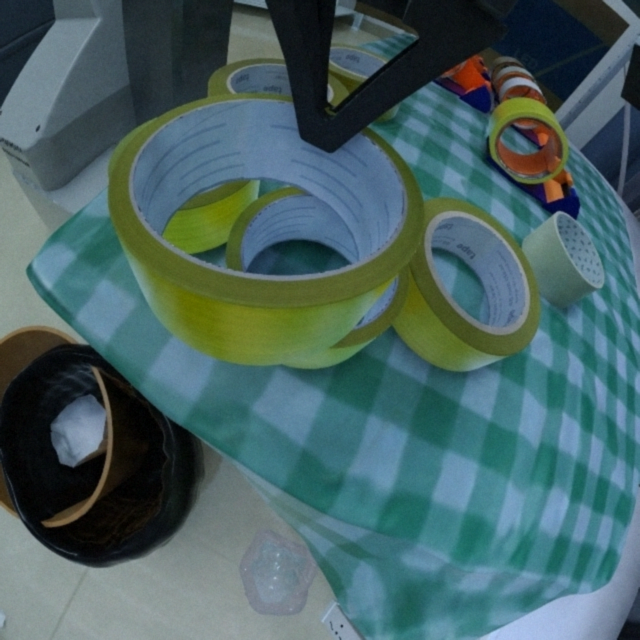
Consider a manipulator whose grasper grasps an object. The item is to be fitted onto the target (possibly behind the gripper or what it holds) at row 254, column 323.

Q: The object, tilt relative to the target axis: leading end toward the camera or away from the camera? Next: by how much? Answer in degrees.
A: toward, 4°
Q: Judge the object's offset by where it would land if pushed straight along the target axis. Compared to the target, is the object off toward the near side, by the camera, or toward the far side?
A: Toward the near side, 21.0 mm.
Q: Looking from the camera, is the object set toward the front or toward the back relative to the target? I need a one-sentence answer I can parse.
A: It is set toward the front.
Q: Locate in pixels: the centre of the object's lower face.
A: x=260, y=247
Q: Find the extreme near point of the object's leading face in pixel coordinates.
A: x=217, y=359
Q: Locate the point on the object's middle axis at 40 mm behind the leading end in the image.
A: x=274, y=160
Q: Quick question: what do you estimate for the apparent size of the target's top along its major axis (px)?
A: 190 px
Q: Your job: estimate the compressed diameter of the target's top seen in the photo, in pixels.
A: 156 px
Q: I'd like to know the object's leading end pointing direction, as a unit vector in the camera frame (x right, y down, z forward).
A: [-0.24, 0.41, 0.88]
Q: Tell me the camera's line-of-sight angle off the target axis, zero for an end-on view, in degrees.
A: 36°
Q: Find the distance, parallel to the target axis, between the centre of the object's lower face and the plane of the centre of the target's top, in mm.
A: 21.2 mm
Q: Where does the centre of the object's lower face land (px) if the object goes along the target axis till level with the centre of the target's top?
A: x=256, y=274
